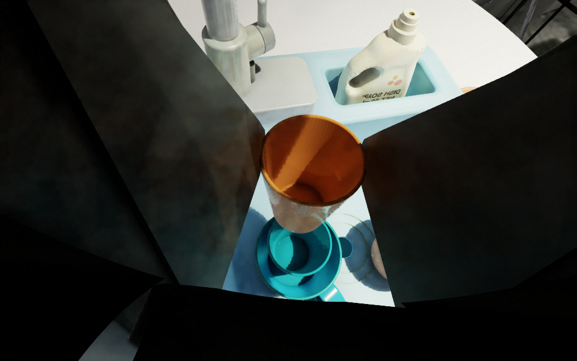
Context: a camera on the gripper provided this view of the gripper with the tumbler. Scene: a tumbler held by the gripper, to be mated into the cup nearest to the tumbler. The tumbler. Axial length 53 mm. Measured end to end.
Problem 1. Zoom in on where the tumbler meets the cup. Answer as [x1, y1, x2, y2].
[190, 120, 380, 310]
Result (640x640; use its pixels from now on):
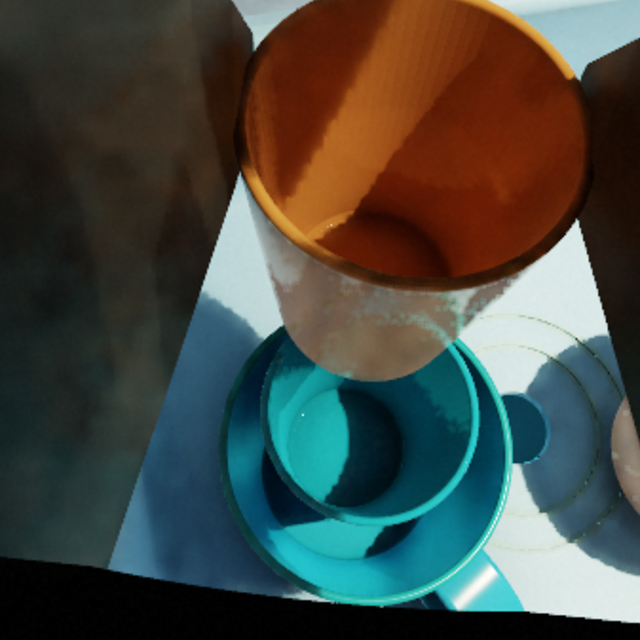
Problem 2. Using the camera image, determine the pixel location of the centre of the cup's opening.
(370, 408)
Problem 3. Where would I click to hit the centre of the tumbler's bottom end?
(368, 294)
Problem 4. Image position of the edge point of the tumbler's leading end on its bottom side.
(370, 383)
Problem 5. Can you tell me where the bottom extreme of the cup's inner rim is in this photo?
(373, 518)
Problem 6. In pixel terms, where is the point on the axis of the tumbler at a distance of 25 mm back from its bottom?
(386, 227)
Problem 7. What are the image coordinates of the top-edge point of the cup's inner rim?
(369, 308)
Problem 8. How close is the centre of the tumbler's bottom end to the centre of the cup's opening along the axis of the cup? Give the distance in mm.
Can't tell exactly when looking along the axis: roughly 15 to 32 mm. A side view would settle it.
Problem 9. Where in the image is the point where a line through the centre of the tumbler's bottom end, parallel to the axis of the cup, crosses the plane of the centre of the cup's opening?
(353, 331)
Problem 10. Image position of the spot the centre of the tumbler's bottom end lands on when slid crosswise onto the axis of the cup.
(389, 381)
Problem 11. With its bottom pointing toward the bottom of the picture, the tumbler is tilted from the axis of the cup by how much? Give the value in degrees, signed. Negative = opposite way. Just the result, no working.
4
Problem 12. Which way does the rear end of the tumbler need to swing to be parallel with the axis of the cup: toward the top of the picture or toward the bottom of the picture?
down
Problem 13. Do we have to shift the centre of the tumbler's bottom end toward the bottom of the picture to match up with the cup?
yes
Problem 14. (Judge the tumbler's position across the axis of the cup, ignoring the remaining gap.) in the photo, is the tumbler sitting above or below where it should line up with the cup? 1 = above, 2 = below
1
